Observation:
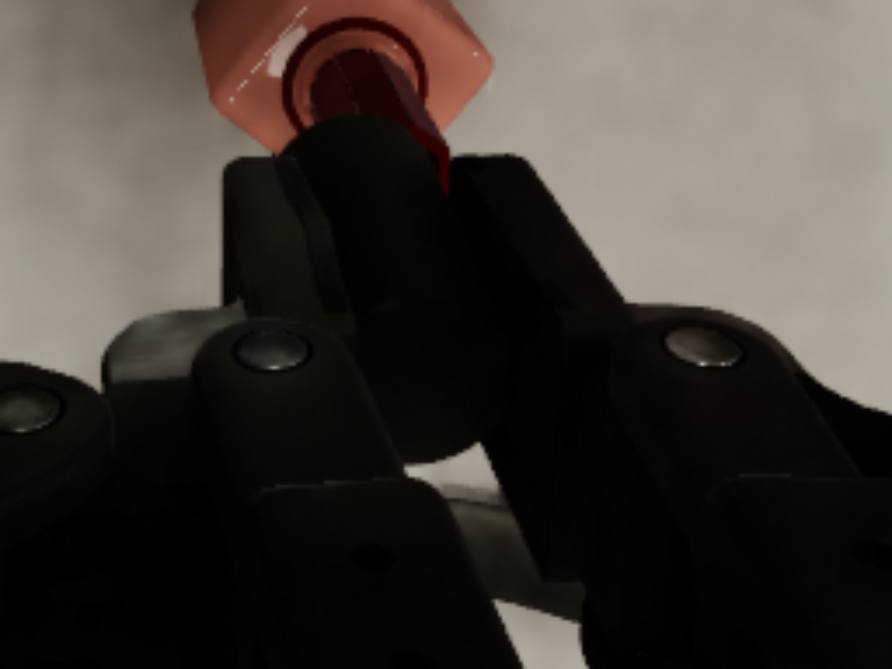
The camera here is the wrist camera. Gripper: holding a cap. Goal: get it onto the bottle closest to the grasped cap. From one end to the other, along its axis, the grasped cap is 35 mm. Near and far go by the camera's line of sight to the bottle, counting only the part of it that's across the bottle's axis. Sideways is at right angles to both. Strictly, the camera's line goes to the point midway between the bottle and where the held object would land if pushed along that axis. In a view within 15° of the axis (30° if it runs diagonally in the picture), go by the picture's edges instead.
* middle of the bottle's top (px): (397, 178)
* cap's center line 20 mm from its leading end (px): (385, 292)
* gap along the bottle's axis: 12.4 mm
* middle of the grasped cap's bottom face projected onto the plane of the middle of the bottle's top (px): (334, 147)
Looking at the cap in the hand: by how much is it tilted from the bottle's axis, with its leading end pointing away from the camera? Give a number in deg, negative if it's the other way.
-7
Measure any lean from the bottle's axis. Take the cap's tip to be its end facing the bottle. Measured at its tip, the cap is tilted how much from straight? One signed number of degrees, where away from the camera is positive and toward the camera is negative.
-7°
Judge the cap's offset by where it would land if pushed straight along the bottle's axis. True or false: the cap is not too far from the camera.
True
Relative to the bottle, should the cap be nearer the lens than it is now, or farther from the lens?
Farther
